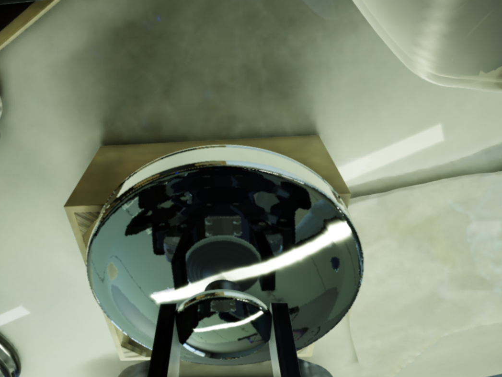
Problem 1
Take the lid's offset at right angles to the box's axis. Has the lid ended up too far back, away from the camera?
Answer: No
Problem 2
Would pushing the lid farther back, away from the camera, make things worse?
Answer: No
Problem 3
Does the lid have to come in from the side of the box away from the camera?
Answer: No
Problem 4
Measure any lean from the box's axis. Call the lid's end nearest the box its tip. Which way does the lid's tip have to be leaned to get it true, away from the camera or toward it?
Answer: Toward
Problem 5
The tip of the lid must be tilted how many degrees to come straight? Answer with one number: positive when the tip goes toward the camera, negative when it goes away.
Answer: +3°
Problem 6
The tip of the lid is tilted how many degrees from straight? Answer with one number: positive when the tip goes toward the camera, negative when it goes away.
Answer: -3°
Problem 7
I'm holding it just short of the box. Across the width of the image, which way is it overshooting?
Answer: To the right.
